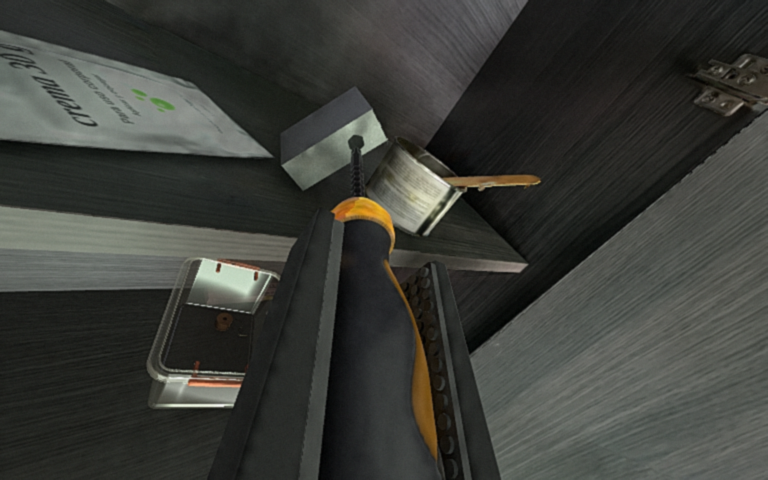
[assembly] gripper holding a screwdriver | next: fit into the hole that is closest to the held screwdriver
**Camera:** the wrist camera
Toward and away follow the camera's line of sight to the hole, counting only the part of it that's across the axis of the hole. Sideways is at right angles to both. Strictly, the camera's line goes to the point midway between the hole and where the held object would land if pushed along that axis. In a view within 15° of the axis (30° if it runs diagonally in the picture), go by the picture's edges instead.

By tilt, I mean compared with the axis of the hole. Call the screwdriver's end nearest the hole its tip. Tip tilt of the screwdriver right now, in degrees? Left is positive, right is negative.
-9.8°

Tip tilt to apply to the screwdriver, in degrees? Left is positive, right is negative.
+9.8°

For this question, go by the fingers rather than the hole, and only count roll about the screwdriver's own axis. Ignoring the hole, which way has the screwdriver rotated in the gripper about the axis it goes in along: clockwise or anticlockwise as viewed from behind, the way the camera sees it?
clockwise

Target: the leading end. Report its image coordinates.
(356, 147)

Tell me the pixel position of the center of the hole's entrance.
(356, 143)

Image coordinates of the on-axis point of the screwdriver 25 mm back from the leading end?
(356, 169)

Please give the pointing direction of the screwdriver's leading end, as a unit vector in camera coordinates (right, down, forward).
[-0.08, -0.66, 0.74]

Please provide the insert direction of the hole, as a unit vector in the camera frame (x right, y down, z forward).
[-0.26, -0.63, 0.73]

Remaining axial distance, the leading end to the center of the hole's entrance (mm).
4 mm

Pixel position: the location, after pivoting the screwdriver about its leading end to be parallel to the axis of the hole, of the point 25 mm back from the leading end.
(365, 167)

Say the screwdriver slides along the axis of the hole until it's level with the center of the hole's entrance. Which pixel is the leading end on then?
(354, 144)
